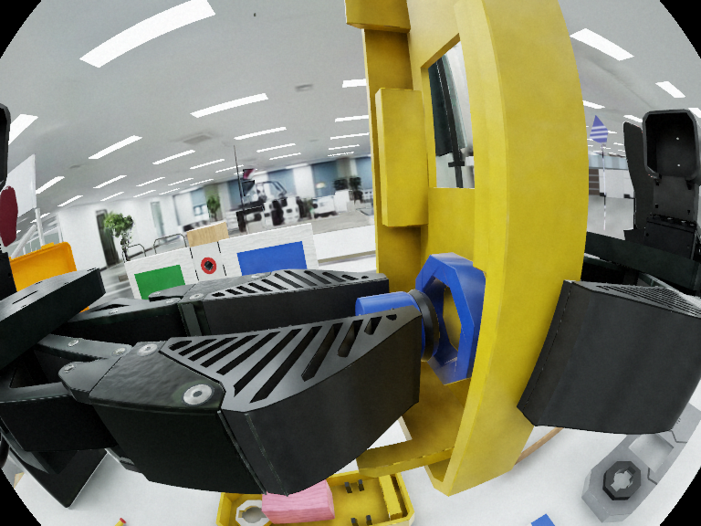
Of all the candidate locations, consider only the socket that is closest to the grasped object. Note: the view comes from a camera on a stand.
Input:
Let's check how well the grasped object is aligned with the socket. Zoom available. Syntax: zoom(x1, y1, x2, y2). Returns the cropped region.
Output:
zoom(380, 270, 520, 410)
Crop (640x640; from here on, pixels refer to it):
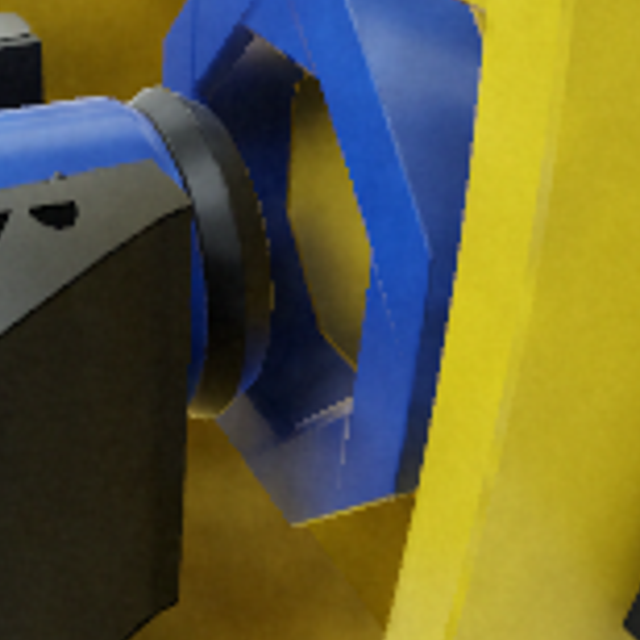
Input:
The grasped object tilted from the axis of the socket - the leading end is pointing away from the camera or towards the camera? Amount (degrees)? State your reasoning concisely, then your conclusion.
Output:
Leading end at [211, 246]
10 mm back along its center line: [67, 274]
If it were straight, that would be at [68, 271]
The difference has a component of 0.8 px away from the camera
At about 4.27 px/mm, that's 0.8 / 4.27 = 0.2 mm
Its back end leans asin(0.2 / 10) = 1° that way, so its leading end points towards the camera
Final answer: Towards, 1 degree
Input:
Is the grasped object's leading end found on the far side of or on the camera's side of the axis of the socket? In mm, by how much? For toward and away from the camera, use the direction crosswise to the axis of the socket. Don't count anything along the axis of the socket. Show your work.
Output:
Leading end at [211, 246], socket at [265, 236]
Gap along the axis ≈ 1.9 mm
Pushed straight in, it lands at [236, 242]
Its miss has a component of 28.8 px away from the camera
Scale that way ≈ 6.25 px/mm
Offset = 28.8 / 6.25 = 4.6 mm
Final answer: Far side, 4.6 mm
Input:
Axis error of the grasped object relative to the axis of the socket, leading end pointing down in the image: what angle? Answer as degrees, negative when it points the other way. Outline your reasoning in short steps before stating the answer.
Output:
Leading end at [211, 246]
10 mm back along its center line: [67, 274]
If it were straight, that would be at [68, 271]
The difference has a component of 3.4 px down in the image
At about 15.61 px/mm, that's 3.4 / 15.61 = 0.2 mm
Its back end leans asin(0.2 / 10) = 1° that way, so its leading end points up in the image
Final answer: -1
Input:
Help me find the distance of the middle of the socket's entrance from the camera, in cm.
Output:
8.2 cm
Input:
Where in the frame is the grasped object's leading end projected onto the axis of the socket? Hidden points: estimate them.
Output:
[238, 241]
